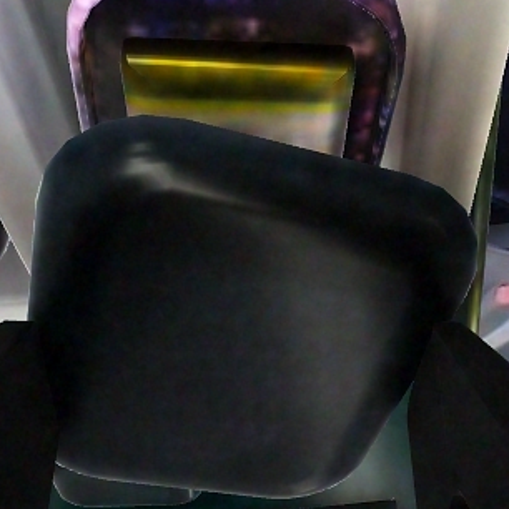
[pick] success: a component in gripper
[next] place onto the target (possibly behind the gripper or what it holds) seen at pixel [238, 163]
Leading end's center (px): [232, 344]
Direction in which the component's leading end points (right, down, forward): [-0.06, -0.63, 0.77]
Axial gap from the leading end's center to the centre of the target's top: 27.7 mm
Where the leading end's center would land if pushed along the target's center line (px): [238, 163]
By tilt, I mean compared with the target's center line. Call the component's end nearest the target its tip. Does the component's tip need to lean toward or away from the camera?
It needs to lean toward the camera.
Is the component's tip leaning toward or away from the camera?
It's leaning away from the camera.
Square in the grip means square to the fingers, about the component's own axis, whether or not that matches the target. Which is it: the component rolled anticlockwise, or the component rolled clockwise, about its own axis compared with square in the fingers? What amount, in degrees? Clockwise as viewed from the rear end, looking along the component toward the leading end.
13.9° clockwise
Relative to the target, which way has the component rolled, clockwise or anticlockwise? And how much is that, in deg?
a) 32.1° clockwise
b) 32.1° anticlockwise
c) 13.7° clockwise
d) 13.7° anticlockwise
c
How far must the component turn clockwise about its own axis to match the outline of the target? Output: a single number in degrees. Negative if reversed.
-13.7
